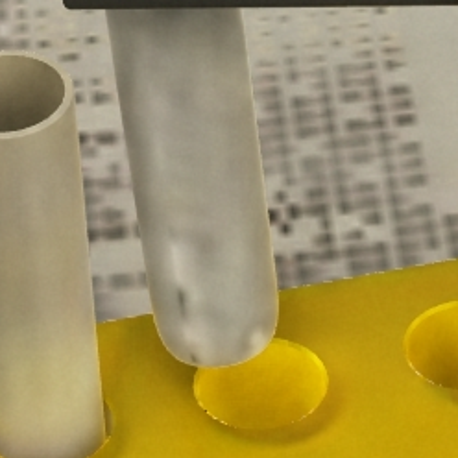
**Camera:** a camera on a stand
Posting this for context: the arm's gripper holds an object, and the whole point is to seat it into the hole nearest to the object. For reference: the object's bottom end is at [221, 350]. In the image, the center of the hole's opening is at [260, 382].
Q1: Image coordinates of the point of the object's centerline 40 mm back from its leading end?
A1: [180, 56]
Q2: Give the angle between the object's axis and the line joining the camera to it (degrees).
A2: 64°
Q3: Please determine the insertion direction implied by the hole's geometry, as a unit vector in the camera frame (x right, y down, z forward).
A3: [0.05, 0.75, 0.66]
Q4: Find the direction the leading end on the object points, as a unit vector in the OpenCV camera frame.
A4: [0.13, 0.90, 0.42]
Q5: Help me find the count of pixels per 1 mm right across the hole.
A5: 8.0
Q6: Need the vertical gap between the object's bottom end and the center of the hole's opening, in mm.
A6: 5.1 mm
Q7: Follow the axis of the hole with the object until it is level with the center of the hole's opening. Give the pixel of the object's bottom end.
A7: [223, 380]
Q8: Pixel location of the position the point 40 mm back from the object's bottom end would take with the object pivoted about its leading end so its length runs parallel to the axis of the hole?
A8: [206, 102]
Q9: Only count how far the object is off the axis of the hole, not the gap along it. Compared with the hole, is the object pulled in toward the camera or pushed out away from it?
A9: Pushed out
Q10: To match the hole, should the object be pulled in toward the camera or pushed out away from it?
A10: Pulled in
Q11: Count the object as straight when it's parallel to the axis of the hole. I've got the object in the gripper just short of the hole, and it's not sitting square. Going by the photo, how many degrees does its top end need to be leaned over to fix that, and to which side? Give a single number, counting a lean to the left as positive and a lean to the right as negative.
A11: -4°
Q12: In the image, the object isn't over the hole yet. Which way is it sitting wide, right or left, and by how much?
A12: Left, 4.6 mm
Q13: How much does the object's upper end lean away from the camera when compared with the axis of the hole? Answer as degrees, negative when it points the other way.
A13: 16
